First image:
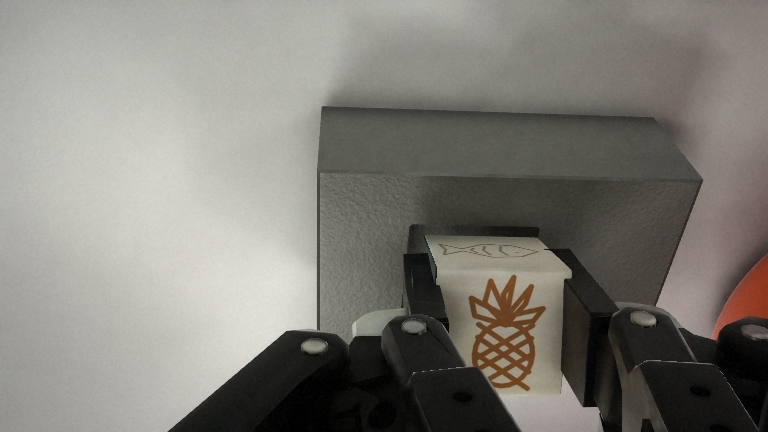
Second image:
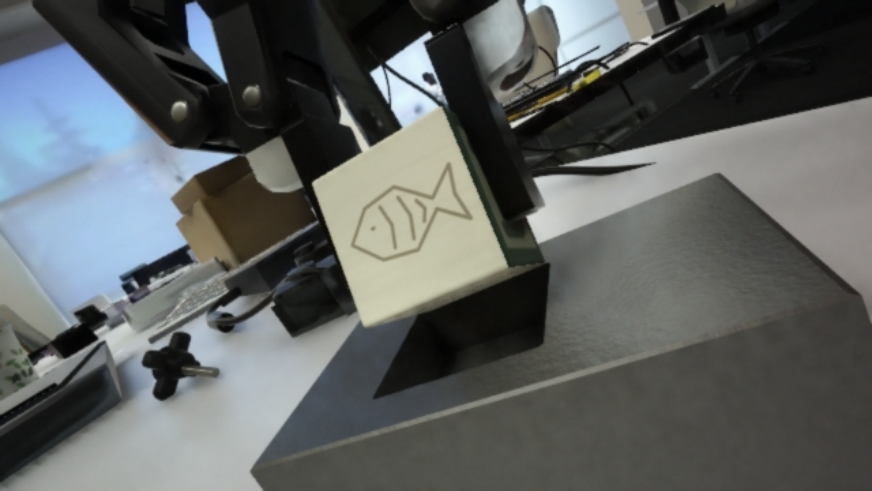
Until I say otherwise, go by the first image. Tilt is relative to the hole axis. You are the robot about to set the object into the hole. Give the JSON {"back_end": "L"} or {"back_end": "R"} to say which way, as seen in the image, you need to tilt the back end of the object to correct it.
{"back_end": "L"}
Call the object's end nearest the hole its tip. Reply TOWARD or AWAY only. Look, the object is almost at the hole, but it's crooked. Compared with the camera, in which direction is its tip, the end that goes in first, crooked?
AWAY
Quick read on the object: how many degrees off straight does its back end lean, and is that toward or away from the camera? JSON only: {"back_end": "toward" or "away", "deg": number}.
{"back_end": "toward", "deg": 22.7}
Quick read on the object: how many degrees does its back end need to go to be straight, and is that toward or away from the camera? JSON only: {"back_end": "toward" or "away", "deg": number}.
{"back_end": "away", "deg": 22.7}
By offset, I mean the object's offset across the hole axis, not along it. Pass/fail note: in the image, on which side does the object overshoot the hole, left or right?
Right
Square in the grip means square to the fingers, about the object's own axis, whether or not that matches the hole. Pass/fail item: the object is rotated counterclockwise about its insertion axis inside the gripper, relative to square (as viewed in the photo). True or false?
False
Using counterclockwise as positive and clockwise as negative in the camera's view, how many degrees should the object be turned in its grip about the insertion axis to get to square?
+1.9°
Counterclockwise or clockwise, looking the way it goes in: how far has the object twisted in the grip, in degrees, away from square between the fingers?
clockwise, 1.9 degrees
